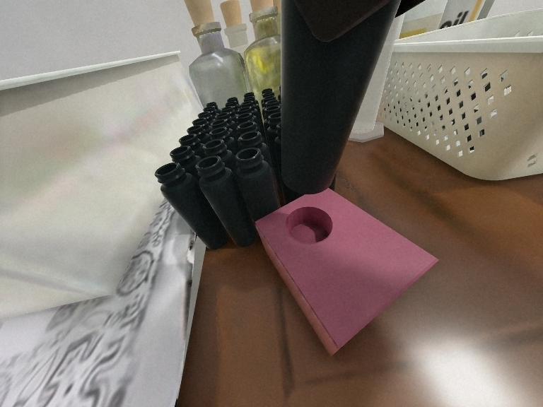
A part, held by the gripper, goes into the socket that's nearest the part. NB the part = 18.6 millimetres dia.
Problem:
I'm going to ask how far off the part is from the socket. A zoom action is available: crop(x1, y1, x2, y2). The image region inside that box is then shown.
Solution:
crop(150, 0, 450, 300)
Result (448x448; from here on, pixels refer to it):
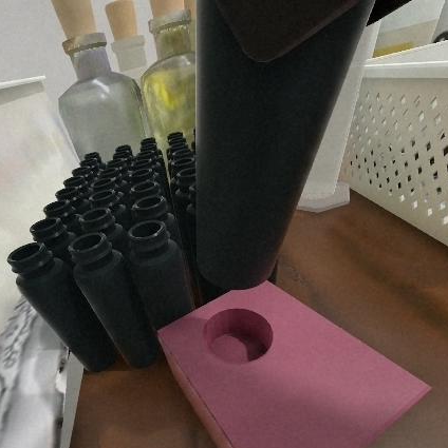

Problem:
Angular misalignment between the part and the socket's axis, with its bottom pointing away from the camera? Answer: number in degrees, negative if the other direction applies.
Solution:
11

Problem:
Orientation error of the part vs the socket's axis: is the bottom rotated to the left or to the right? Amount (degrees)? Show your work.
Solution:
Bottom at [233, 262]
30 mm back along its center line: [259, 120]
If it were straight, that would be at [227, 113]
The difference has a component of 29.9 px to the right
At about 6.68 px/mm, that's 29.9 / 6.68 = 4.5 mm
Its upper end leans asin(4.5 / 30) = 9° that way, so its bottom points to the left
So: left, 9°

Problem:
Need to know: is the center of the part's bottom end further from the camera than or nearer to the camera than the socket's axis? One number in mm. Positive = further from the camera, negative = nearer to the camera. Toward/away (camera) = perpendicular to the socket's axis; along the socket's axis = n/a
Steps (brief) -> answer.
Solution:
Bottom at [233, 262], socket at [236, 333]
Gap along the axis ≈ 28.4 mm
Pushed straight in, it lands at [236, 333]
Its miss has a component of 0.1 px nearer to the camera
Scale that way ≈ 2.38 px/mm
Offset = 0.1 / 2.38 = 0.0 mm
So: 0.0
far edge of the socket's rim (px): [235, 308]
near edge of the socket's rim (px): [237, 363]
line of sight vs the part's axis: 44°
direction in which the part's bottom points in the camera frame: [0.05, 0.56, 0.82]
